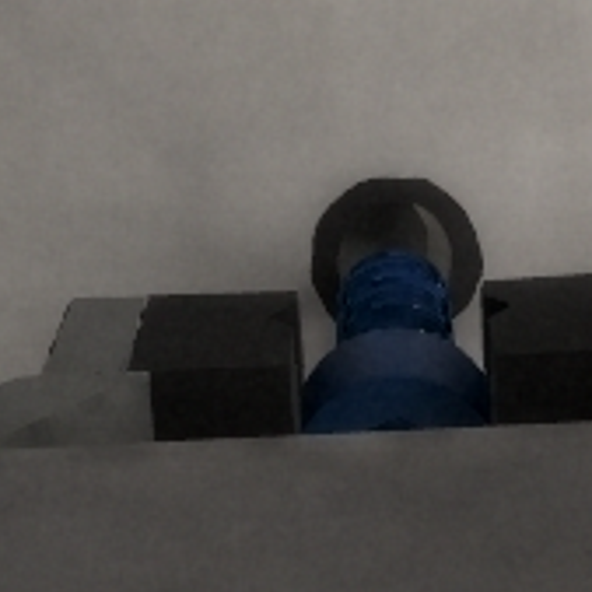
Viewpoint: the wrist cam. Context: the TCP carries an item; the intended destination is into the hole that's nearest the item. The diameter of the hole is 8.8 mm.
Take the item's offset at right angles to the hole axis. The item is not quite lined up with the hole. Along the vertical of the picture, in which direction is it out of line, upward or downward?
Downward

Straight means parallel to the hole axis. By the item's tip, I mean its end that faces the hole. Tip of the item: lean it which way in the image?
Left

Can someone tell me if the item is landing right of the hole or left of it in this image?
It's landing left of it.

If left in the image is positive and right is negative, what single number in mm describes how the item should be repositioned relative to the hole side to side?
-0.8 mm

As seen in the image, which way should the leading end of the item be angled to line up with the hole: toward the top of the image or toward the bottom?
bottom

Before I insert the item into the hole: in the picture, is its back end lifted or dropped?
Dropped

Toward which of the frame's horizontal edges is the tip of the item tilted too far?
Toward the top edge
